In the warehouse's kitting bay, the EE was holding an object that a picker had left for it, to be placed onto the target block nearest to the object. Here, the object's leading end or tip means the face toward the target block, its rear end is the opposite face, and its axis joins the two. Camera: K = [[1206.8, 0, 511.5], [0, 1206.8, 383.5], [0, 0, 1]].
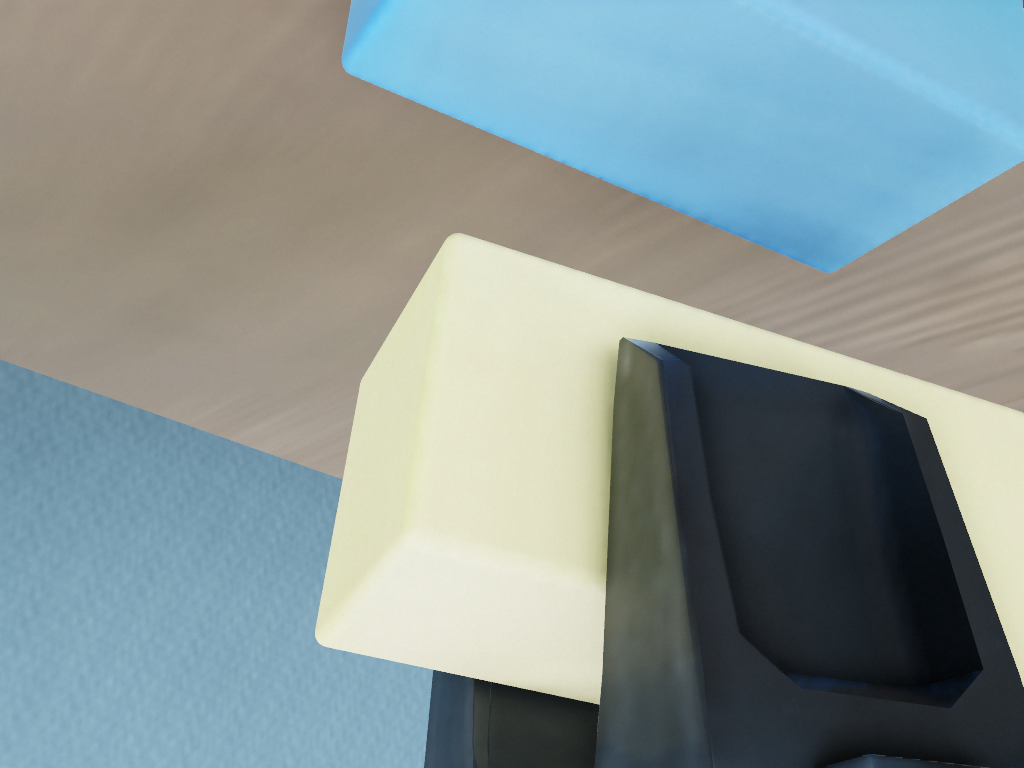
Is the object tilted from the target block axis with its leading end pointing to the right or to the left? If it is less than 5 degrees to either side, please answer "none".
none
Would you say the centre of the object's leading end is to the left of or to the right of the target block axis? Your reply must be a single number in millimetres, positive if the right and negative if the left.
-0.6
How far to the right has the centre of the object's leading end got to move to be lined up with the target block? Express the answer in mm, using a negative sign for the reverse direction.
0.6
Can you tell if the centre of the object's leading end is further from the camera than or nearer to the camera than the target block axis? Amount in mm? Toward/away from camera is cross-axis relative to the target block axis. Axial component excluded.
further, 20.6 mm
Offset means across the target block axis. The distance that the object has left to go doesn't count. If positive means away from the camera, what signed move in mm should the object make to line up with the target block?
-20.6 mm
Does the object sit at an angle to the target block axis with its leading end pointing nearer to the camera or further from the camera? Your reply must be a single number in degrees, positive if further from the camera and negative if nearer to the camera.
5.0
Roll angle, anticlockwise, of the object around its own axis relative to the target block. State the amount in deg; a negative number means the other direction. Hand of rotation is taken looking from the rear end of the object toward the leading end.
8.6
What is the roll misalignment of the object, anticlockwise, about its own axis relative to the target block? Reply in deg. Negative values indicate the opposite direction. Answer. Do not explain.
8.6
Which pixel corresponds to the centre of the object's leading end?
(687, 393)
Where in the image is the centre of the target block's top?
(696, 113)
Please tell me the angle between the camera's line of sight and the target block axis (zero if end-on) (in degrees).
51.4 degrees
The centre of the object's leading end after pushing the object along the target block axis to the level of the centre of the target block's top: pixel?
(689, 234)
